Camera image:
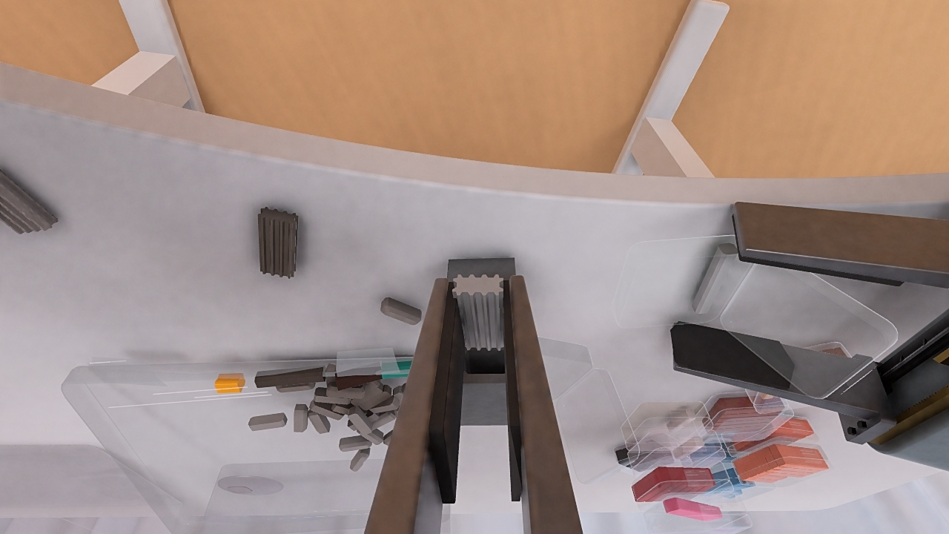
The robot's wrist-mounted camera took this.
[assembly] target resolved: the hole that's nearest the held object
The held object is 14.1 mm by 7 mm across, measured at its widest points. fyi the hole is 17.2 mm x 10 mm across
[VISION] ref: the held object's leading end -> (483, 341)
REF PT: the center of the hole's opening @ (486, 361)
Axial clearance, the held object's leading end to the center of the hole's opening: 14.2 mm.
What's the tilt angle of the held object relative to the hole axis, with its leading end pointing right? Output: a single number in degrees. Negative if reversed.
1

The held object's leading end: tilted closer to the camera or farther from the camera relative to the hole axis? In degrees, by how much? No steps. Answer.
7° farther

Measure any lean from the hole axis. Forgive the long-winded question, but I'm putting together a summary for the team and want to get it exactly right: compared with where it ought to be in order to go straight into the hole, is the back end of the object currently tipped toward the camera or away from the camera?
Toward

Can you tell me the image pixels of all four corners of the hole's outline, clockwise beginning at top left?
(464, 350), (508, 349), (510, 373), (463, 374)

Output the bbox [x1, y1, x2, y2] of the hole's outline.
[463, 349, 510, 374]

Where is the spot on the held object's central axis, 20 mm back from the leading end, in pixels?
(480, 313)

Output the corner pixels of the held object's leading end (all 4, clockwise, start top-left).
(464, 332), (504, 332), (504, 350), (463, 350)

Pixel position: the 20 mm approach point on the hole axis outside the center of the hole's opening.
(484, 331)

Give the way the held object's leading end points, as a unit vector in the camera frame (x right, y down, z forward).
[0.06, 0.59, 0.81]

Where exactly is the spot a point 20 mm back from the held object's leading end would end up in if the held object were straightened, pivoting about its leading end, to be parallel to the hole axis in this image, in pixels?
(481, 306)
